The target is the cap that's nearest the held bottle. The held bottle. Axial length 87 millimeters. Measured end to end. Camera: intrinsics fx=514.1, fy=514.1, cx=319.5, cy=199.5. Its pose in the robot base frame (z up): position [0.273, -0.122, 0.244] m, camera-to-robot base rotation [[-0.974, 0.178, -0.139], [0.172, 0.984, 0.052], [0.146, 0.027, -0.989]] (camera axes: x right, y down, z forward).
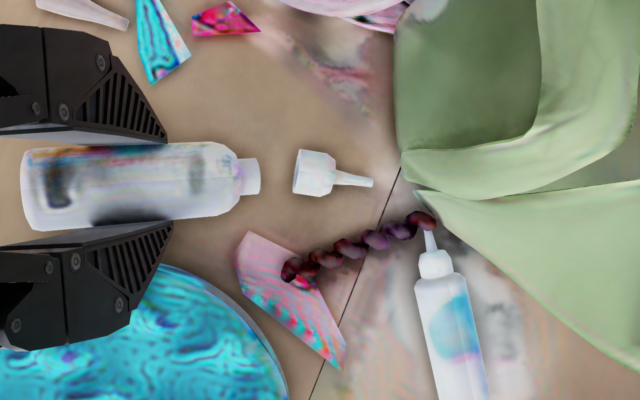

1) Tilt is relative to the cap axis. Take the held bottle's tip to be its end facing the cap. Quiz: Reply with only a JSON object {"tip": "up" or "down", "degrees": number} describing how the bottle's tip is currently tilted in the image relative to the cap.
{"tip": "up", "degrees": 12}
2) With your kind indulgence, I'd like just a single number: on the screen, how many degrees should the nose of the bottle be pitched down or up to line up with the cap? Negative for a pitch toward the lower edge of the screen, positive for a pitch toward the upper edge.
-12°
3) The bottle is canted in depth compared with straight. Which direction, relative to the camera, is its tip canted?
Away from the camera
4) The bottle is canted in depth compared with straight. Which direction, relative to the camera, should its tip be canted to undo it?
Toward the camera
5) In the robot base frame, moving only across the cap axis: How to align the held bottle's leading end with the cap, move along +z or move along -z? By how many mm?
Can't tell exactly from this view: probably between 21.0 mm -z and 3.0 mm -z. A closer look or another angle would help.
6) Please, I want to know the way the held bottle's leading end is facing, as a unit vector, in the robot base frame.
[-0.97, 0.10, -0.22]
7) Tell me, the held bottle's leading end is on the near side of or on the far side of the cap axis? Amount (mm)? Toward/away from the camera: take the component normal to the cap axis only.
Hard to tell from this view: probably between 21.0 mm to the near side and 2.0 mm to the near side. A closer look or another angle would help.
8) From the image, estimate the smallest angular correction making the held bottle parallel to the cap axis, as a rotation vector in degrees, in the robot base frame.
[4, 12, -13]
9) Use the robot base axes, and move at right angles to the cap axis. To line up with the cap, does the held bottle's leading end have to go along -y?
yes
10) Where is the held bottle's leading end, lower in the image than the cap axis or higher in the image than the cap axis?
lower
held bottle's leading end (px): (255, 176)
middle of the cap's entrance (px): (296, 170)
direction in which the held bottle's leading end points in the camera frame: [0.93, -0.08, 0.36]
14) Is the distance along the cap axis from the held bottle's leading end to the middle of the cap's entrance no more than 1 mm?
no
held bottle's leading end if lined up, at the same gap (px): (257, 164)
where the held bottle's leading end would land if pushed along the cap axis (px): (296, 182)
